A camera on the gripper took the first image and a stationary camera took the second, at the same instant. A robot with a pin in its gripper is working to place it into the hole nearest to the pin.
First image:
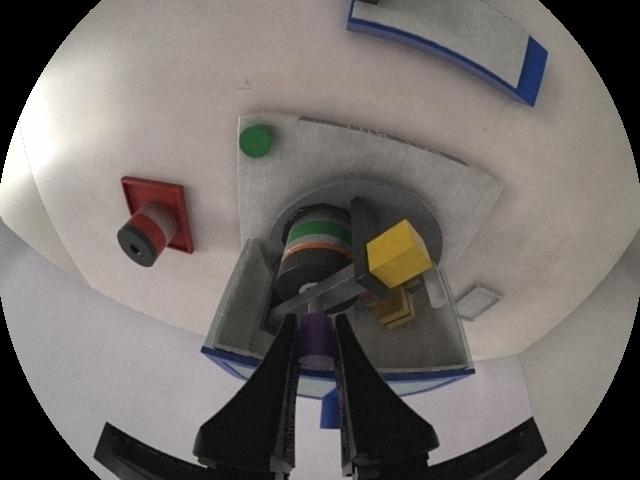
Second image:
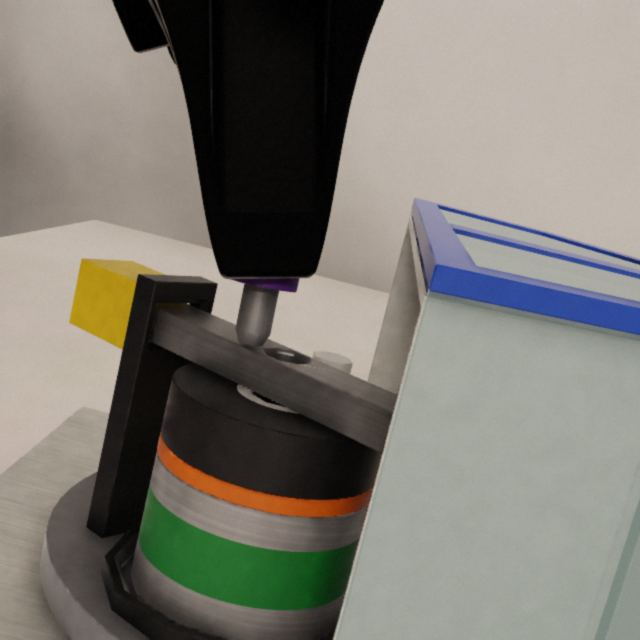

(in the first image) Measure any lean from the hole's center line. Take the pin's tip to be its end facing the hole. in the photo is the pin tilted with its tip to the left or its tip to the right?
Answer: left
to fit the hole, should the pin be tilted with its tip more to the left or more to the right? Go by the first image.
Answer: right
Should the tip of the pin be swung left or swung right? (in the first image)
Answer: It should be swung right.
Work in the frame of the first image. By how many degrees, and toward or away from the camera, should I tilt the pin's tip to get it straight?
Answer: 2 degrees, toward the camera.
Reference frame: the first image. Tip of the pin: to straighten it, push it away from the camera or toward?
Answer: Toward
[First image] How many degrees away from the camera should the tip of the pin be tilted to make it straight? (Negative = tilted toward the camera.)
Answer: -2°
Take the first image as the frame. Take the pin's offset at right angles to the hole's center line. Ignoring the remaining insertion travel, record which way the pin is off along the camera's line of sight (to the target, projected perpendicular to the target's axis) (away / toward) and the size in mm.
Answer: Toward, 9.0 mm
